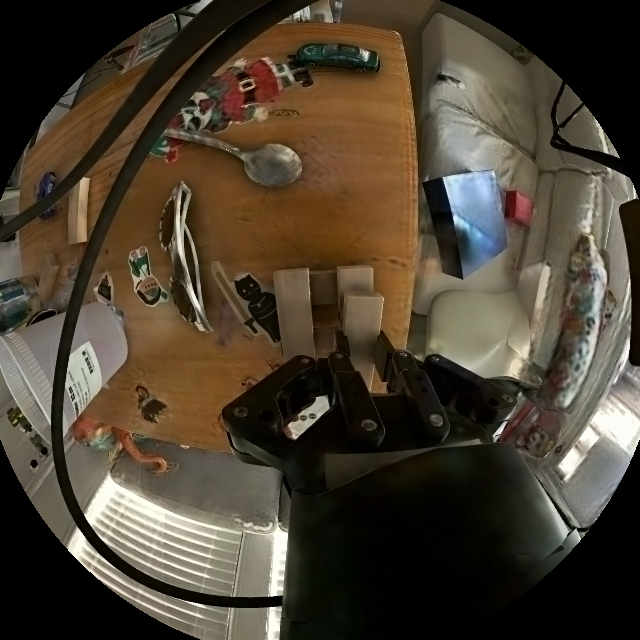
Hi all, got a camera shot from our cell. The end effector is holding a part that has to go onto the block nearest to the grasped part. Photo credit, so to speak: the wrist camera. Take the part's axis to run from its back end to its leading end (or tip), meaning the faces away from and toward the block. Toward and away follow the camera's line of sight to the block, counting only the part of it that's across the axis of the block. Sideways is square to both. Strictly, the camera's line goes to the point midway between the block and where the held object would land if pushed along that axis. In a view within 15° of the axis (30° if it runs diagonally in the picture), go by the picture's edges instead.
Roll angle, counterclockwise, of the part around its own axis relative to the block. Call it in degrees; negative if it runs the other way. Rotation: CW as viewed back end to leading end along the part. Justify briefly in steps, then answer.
Across its leading end, its midline runs from [341, 339] to [373, 340]
Matched to the block, that would run from [341, 341] to [373, 338]
So it's rolled about 5° clockwise
=> -5
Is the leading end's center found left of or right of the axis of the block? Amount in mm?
Left, 6.0 mm
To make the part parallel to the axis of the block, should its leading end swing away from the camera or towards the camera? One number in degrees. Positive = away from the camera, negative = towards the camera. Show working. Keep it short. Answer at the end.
Leading end at [357, 340]
10 mm back along its center line: [359, 346]
If it were straight, that would be at [359, 345]
The difference has a component of 0.0 px away from the camera
At about 1.22 px/mm, that's 0.0 / 1.22 = 0.0 mm
Its back end leans asin(0.0 / 10) = 0° that way
=> 0
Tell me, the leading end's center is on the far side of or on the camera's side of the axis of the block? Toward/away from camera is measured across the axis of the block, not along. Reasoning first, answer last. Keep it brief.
Leading end at [357, 340], block at [356, 319]
Gap along the axis ≈ 2.6 mm
Pushed straight on, it lands at [356, 338]
Its miss has a component of 17.7 px away from the camera
Scale that way ≈ 1.21 px/mm
Offset = 17.7 / 1.21 = 14.6 mm
=> Far side
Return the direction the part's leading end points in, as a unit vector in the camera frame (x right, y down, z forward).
[-0.01, -0.36, 0.93]
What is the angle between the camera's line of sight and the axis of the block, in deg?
23°
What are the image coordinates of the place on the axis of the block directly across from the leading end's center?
[357, 320]
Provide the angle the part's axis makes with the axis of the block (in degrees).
1°
